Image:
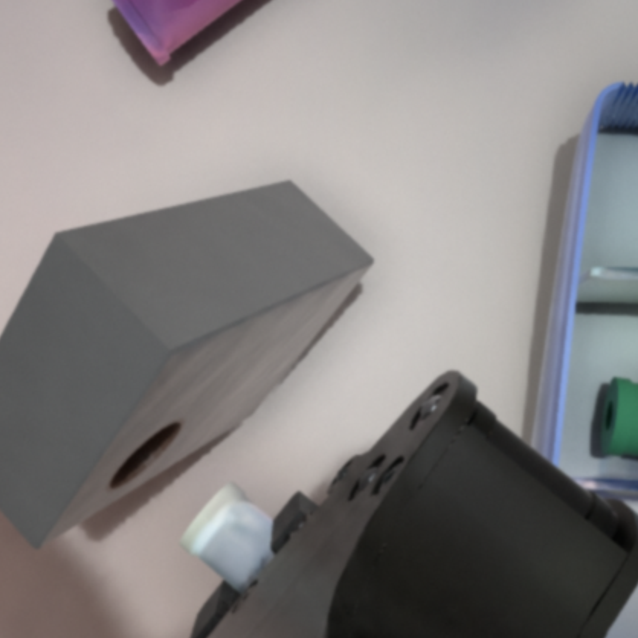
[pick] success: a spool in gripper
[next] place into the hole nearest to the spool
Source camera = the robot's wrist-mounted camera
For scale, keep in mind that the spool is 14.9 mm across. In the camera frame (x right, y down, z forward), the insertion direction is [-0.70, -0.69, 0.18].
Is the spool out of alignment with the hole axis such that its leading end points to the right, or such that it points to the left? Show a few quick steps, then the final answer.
Leading end at [206, 513]
10 mm back along its center line: [248, 548]
If it were straight, that would be at [243, 553]
The difference has a component of 6.1 px to the right
At about 5.62 px/mm, that's 6.1 / 5.62 = 1.1 mm
Its tail end leans asin(1.1 / 10) = 6° that way, so its leading end points to the left
Answer: Left

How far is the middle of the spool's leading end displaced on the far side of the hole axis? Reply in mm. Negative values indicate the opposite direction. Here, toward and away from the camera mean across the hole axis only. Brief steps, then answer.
Leading end at [206, 513], hole at [146, 455]
Gap along the axis ≈ 15.9 mm
Pushed straight in, it lands at [147, 451]
Its miss has a component of 1.7 px nearer to the camera
Scale that way ≈ 1.13 px/mm
Offset = 1.7 / 1.13 = 1.5 mm
Answer: -1.5

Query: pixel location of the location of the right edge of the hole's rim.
[180, 423]

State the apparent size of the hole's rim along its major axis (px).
95

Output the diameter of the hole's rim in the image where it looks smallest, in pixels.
20

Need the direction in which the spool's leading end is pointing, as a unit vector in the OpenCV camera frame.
[-0.77, -0.61, 0.16]

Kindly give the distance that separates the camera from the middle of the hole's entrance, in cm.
17.3 cm
